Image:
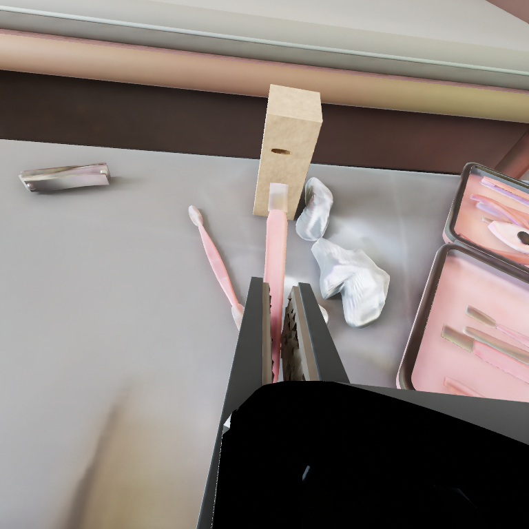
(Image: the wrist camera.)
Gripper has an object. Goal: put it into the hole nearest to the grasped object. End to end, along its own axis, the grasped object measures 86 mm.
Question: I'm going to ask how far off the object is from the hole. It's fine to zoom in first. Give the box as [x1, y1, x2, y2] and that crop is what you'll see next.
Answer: [220, 110, 360, 250]
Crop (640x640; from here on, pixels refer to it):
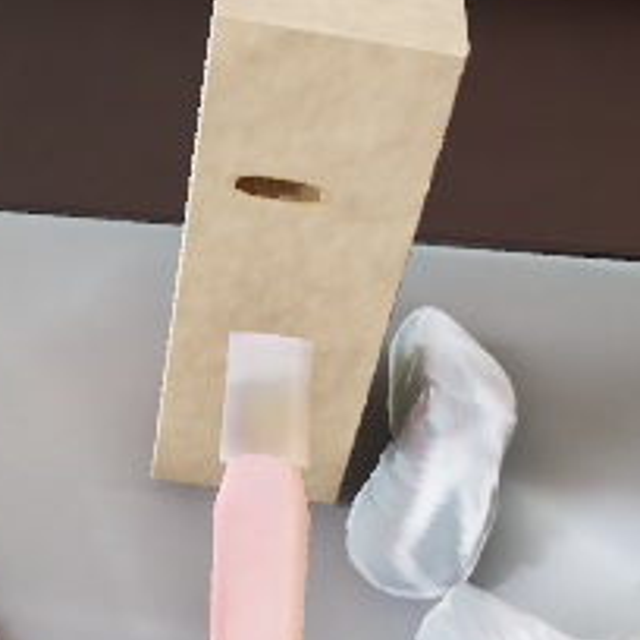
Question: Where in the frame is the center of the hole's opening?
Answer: [279, 189]
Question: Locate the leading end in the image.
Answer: [270, 339]
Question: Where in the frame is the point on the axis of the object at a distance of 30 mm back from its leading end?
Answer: [256, 609]
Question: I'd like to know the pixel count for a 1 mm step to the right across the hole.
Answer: 9.2
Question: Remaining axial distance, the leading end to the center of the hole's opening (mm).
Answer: 21.6 mm
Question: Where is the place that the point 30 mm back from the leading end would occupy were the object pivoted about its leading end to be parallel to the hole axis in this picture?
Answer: [258, 557]
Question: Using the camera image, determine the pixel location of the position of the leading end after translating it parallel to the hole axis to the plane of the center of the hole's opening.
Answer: [278, 214]
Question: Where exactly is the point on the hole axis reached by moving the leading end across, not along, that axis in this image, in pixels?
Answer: [272, 313]
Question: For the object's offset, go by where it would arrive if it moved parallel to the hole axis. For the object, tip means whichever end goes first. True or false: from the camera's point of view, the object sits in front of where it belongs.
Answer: False
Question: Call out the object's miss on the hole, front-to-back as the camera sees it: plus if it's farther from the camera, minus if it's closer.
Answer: +3.1 mm
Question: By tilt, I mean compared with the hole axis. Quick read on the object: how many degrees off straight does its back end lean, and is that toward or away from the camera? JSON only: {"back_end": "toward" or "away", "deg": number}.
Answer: {"back_end": "away", "deg": 15.4}
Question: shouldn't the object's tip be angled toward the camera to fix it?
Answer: no
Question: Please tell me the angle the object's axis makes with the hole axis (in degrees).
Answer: 15.4°
